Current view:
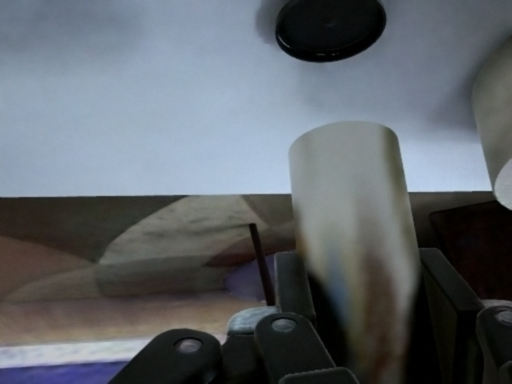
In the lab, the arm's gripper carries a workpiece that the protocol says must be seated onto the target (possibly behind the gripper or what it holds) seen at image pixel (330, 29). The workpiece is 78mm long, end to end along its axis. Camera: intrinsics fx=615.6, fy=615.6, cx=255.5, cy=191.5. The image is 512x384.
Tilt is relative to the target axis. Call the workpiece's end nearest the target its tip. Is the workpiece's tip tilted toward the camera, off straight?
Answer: No.
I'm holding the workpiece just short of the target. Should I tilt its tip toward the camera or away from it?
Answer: Toward the camera.
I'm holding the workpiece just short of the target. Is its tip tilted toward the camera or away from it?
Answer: Away from the camera.
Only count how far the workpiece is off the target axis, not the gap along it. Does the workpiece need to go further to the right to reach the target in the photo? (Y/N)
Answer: Y
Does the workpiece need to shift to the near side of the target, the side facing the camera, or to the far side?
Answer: near
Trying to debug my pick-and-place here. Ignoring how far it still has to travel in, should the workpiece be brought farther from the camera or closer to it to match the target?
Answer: Closer
